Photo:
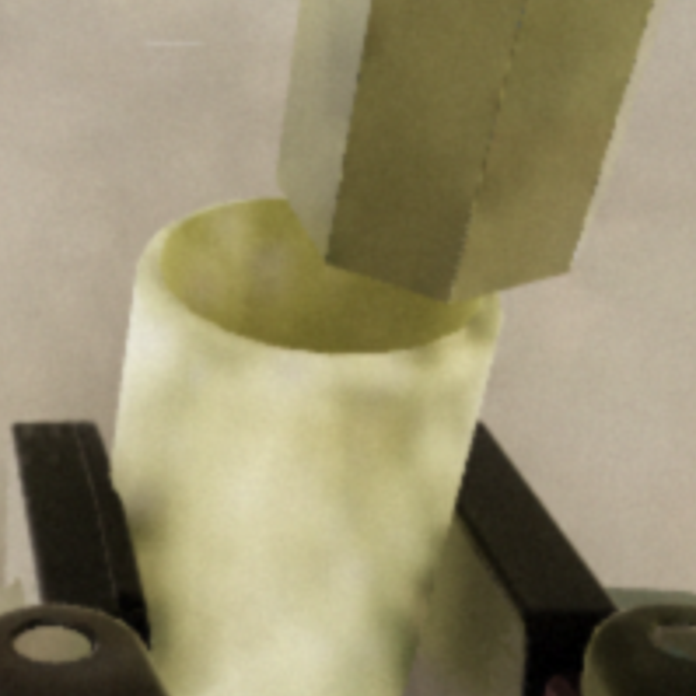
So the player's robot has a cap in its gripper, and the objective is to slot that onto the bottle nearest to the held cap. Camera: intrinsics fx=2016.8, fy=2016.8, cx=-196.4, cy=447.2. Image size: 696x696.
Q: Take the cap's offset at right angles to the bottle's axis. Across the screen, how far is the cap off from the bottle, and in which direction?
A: 7 mm to the left
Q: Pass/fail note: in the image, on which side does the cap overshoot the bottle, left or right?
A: Left
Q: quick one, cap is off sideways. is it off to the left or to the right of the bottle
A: to the left
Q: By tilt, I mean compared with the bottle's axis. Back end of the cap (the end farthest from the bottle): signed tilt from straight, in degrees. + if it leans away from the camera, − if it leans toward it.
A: -17°
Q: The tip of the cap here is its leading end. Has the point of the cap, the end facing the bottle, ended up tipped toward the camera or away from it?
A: Away from it
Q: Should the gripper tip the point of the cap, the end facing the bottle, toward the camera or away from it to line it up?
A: Toward the camera
